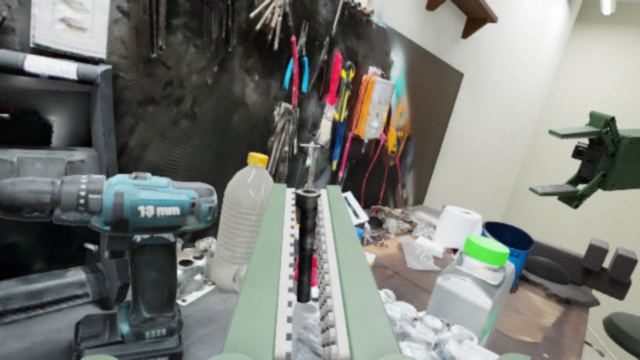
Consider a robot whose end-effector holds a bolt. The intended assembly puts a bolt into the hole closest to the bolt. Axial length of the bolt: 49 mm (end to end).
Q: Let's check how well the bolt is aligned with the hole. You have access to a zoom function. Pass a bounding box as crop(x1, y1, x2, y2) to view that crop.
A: crop(270, 220, 380, 330)
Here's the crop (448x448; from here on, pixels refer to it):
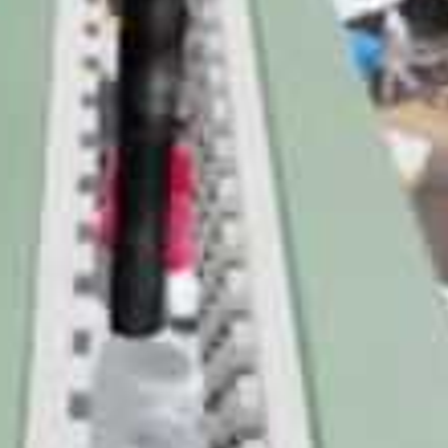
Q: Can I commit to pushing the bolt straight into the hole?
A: No. Swing the bolt's rear end 8° to the right and 13° away from the viewer, pivoting on its bottom. Move the bolt 0.0028 m to the right and 0.0016 m toward the viewer. Then guide it straight in.
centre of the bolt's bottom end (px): [134, 331]
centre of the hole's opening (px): [157, 357]
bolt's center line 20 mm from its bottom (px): [144, 165]
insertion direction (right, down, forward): [-0.23, 0.95, 0.22]
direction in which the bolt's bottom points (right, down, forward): [-0.06, 0.91, 0.42]
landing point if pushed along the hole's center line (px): [132, 341]
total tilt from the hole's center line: 15°
